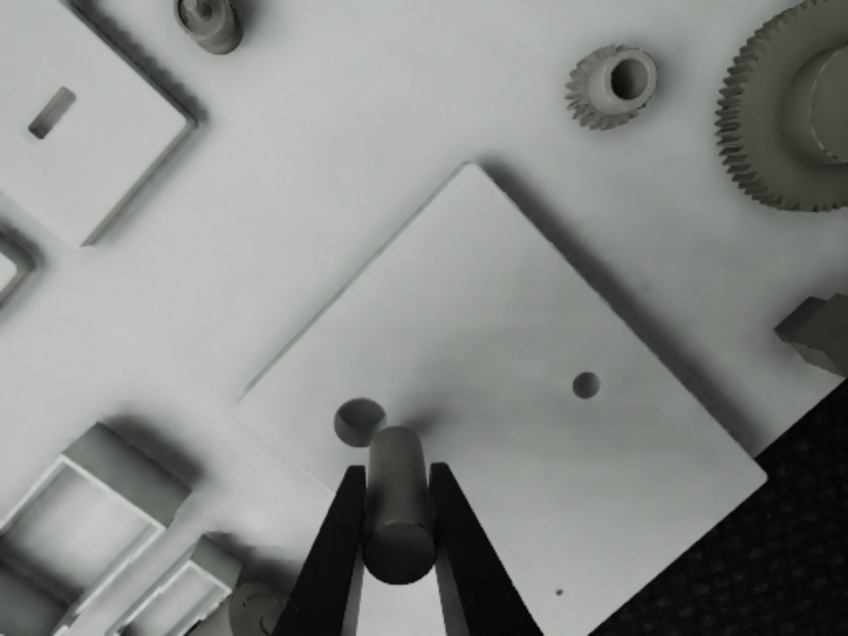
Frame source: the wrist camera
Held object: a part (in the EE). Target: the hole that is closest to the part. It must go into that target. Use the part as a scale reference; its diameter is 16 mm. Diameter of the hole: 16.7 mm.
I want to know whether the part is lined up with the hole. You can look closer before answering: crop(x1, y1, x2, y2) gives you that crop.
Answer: crop(210, 300, 490, 580)
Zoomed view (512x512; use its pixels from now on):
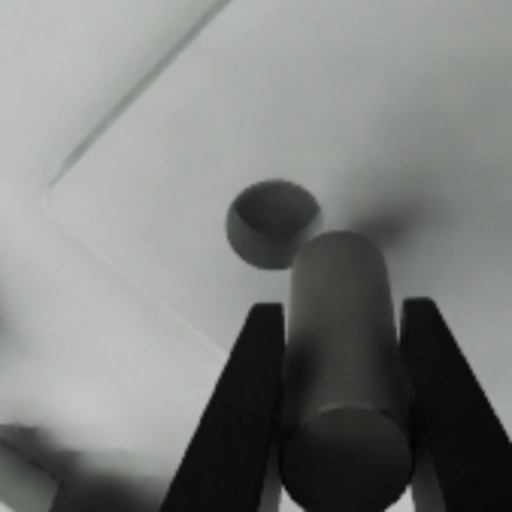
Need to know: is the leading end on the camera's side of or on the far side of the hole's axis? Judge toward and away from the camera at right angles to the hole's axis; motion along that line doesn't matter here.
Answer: far side
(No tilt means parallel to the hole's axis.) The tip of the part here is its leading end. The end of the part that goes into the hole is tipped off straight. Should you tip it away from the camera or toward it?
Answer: toward
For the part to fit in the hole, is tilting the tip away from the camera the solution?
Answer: No
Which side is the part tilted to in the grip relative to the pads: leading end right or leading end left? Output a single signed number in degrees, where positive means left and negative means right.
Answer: 0
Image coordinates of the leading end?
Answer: [339, 274]
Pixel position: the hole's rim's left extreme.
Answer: [225, 226]
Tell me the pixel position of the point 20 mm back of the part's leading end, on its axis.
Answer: [342, 336]
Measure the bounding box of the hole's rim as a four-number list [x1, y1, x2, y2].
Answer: [226, 180, 324, 270]
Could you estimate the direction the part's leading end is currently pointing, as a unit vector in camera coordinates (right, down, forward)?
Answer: [-0.07, -0.21, 0.98]
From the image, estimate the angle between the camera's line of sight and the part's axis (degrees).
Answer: 26
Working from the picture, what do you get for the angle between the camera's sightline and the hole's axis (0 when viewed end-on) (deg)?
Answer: 25
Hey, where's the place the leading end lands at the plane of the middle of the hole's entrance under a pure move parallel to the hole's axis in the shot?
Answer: [338, 250]
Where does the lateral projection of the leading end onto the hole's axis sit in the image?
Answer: [273, 248]
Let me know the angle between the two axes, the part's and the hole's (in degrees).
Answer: 2
